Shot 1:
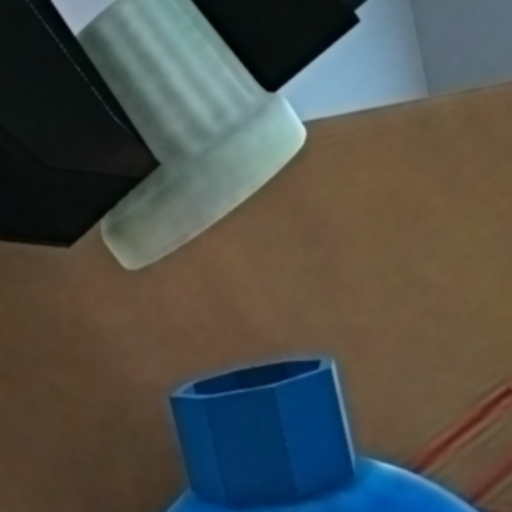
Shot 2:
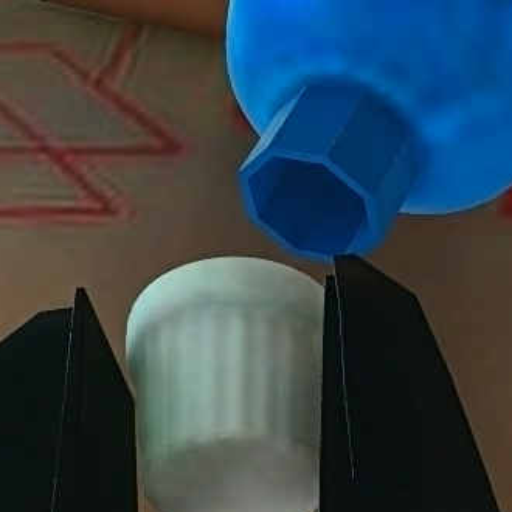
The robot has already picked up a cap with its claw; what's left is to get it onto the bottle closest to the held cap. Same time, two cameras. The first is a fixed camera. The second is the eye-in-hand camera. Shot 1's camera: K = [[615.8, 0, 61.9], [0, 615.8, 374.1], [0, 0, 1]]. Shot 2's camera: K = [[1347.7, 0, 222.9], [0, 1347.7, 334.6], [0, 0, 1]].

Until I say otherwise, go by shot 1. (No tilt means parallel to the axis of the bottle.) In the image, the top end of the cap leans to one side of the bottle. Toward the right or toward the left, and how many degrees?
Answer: Toward the left, 22°
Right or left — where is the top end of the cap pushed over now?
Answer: It is pushed over to the left.
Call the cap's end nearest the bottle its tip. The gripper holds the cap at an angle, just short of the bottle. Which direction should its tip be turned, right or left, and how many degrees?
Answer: Left, 22 degrees
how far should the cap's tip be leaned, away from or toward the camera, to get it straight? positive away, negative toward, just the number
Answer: -15°
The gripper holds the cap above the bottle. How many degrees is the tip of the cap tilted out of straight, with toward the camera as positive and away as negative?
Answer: -15°
